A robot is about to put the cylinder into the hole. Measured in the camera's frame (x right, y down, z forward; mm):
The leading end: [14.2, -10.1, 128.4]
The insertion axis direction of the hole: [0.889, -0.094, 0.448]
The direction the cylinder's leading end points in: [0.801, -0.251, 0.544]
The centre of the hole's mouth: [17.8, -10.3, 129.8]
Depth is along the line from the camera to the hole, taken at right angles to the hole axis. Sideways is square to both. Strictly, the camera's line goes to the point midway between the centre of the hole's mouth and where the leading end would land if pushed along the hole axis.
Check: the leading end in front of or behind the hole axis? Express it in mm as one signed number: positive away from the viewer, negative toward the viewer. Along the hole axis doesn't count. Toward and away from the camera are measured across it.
0.4
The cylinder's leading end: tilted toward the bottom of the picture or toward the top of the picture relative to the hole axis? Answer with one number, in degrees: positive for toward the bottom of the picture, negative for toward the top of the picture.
-9
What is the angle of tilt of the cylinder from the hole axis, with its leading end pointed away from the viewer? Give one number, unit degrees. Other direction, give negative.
8
